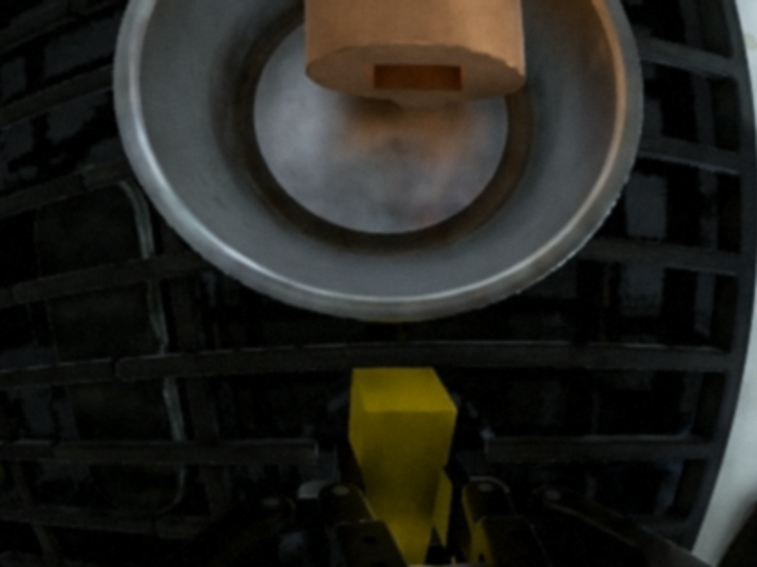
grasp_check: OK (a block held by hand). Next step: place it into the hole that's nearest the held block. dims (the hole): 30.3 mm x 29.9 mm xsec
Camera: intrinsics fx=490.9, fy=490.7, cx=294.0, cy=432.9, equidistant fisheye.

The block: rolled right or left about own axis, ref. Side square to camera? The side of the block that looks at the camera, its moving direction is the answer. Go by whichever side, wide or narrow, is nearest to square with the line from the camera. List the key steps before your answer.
Across its leading end, its midline runs from (357, 387) to (444, 386)
Square to the camera, that would run from (357, 381) to (446, 392)
So it's rolled about 16° right
=> right
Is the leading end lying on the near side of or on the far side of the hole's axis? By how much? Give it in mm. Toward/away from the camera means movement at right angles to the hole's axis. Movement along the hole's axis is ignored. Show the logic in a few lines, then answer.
Leading end at (402, 386), hole at (415, 78)
Gap along the axis ≈ 96.8 mm
Pushed straight in, it lands at (409, 58)
Its miss has a component of 19.2 px to the near side
Scale that way ≈ 0.93 px/mm
Offset = 19.2 / 0.93 = 20.6 mm
=> near side, 20.6 mm
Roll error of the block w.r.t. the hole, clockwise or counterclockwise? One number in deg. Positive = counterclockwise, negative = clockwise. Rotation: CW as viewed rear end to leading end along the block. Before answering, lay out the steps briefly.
Across its leading end, its midline runs from (357, 387) to (444, 386)
Matched to the hole, that would run from (358, 380) to (446, 393)
So it's rolled about 18° clockwise
=> -18
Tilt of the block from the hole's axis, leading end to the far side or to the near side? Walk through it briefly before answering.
If it were straight, the block would be seen about 110° from end-on
It's seen about 118° from end-on
Its rear end leans 118 - 110 = 8° to the far side, so its leading end points to the near side
=> near side
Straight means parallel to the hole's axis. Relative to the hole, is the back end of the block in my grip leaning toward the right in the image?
No
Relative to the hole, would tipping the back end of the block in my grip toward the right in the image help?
Yes
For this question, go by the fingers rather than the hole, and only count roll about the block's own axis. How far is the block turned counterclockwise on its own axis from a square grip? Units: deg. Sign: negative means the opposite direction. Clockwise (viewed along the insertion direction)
-3
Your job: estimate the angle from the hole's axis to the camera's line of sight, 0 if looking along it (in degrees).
74°
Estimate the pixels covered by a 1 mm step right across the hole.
3.2
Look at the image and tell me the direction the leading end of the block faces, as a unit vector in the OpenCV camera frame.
[-0.01, -0.83, -0.56]
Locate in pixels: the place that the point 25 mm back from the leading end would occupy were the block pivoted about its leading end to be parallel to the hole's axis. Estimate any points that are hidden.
(396, 459)
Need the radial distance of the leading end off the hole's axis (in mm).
20.7 mm
